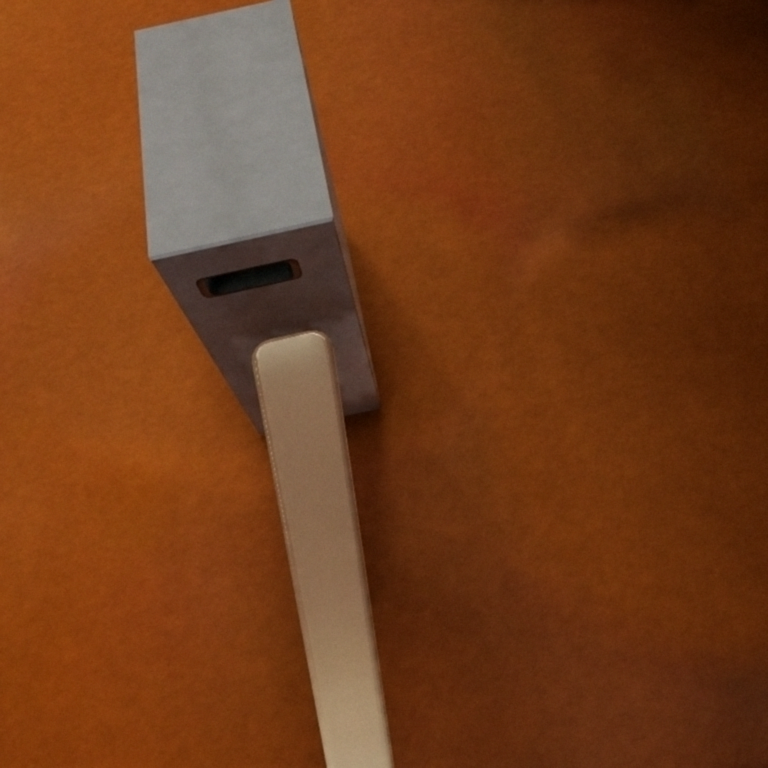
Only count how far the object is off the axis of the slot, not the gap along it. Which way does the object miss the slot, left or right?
right
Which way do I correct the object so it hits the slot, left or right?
left
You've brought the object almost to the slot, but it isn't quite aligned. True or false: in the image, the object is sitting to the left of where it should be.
False
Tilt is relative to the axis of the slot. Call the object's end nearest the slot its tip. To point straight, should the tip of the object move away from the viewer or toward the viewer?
toward
